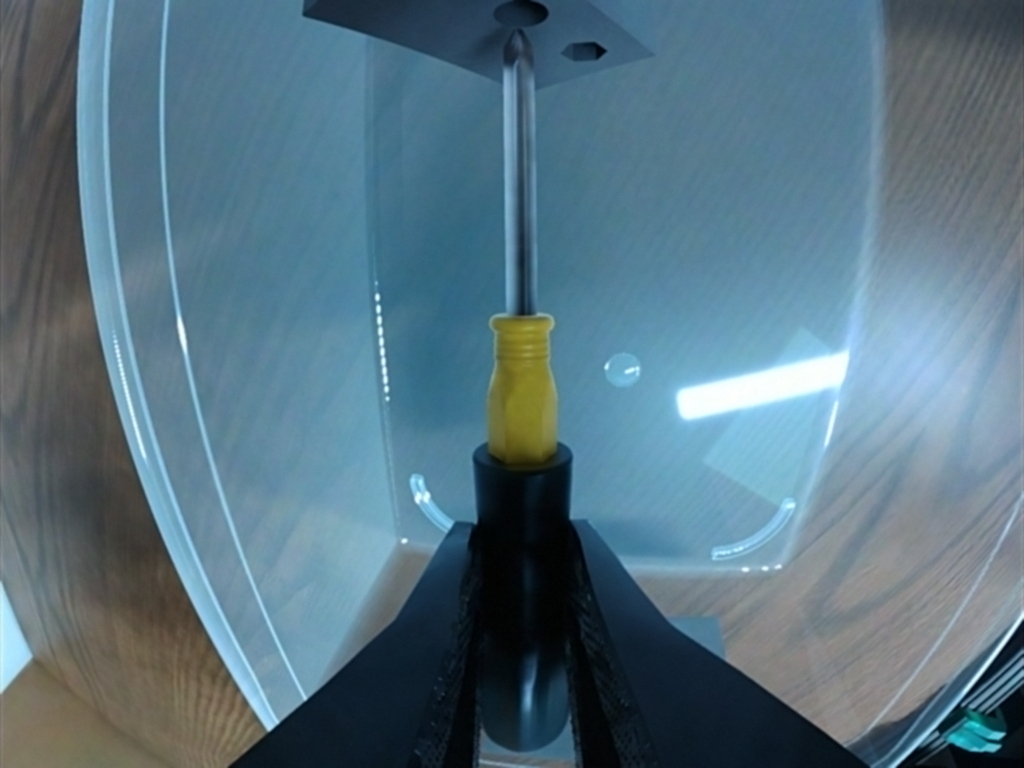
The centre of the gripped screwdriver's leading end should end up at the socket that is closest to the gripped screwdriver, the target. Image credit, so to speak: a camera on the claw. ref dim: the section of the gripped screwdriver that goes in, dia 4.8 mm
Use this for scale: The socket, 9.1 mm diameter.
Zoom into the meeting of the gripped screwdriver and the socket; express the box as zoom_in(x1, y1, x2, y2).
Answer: zoom_in(400, 0, 630, 230)
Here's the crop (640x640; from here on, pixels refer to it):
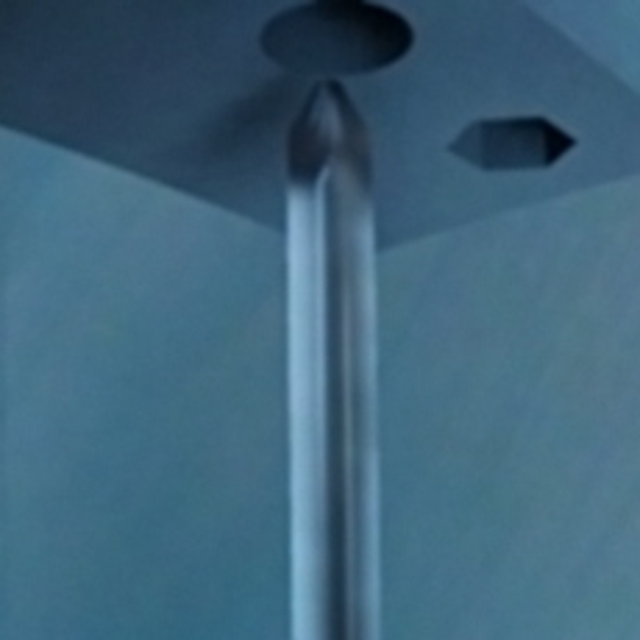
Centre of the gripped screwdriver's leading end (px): (328, 80)
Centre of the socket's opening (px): (336, 39)
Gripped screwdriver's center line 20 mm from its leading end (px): (333, 389)
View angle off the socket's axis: 57°
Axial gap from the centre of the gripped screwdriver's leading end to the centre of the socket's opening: 3.0 mm
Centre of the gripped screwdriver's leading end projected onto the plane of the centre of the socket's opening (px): (326, 41)

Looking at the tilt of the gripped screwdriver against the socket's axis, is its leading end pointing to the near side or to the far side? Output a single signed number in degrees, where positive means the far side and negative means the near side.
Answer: -5
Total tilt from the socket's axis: 5°
